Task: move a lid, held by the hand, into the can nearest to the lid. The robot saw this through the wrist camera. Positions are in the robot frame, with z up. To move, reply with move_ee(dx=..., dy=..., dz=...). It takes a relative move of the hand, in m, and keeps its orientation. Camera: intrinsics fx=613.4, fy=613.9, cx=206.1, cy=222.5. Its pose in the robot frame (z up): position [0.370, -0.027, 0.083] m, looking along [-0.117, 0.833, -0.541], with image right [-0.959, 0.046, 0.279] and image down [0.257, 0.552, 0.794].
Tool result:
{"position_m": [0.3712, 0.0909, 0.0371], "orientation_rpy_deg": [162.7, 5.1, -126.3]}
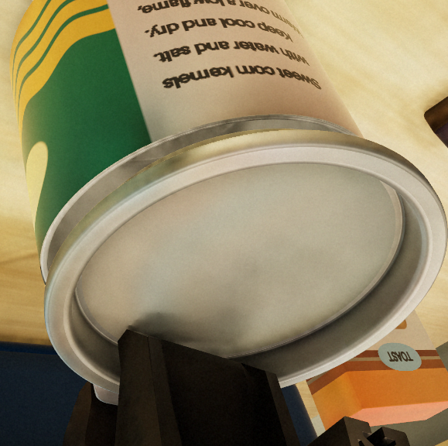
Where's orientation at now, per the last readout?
[162.7, 5.1, -126.3]
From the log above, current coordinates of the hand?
[0.3712, 0.0909, 0.0371]
